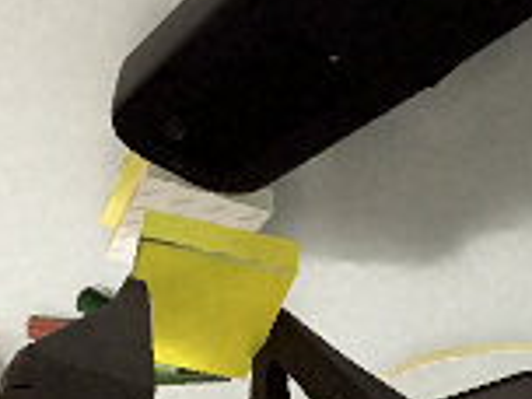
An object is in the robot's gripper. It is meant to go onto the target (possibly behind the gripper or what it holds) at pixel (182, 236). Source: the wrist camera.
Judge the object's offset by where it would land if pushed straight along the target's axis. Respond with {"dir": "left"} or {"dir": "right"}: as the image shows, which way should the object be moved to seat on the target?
{"dir": "left"}
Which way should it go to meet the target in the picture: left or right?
Left
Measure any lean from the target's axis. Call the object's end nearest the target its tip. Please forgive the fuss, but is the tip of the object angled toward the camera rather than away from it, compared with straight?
No
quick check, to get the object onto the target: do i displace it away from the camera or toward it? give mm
away from the camera, 21.6 mm
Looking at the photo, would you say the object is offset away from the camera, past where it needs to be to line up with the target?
No
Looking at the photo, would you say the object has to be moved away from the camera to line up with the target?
Yes
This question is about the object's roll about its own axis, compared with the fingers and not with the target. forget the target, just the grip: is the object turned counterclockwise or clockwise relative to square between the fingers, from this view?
counterclockwise
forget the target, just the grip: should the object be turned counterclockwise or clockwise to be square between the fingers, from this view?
clockwise
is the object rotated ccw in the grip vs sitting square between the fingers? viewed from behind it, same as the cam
yes
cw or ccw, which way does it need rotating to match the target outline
cw
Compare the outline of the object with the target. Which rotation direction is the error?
Counterclockwise
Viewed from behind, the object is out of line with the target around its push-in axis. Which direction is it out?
Counterclockwise
